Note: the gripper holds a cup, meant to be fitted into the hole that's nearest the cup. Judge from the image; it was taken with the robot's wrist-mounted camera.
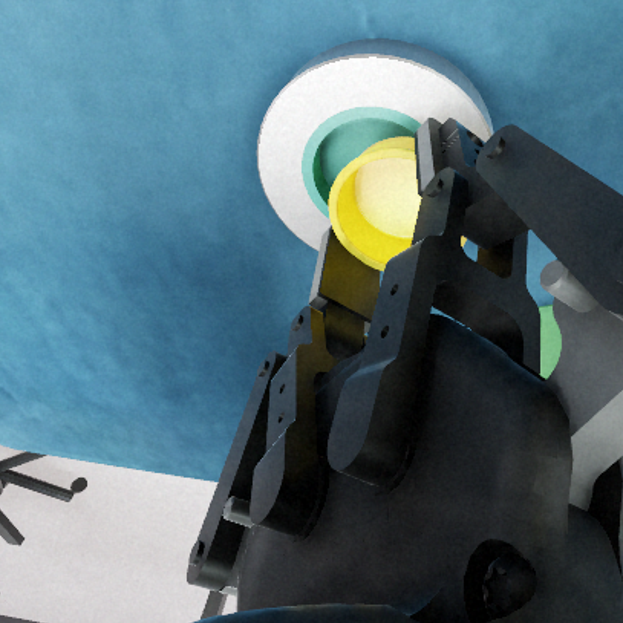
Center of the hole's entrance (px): [373, 176]
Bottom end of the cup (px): [406, 190]
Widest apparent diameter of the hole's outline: 125 px
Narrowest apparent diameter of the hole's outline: 108 px
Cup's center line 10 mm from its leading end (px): [401, 203]
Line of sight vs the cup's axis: 28°
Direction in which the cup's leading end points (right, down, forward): [0.20, -0.49, 0.85]
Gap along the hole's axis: 5 mm
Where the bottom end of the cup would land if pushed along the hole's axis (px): [407, 183]
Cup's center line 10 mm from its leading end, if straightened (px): [403, 205]
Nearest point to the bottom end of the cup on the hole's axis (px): [371, 184]
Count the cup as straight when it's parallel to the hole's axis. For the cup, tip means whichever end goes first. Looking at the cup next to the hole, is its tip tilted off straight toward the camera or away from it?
Its tip is tilted off away from the camera.
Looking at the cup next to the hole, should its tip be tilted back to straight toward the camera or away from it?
Its tip should be tilted back toward the camera.
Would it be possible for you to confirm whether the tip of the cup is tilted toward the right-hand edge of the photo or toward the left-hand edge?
It is tilted toward the right-hand edge.
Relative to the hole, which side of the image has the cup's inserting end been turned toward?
Right
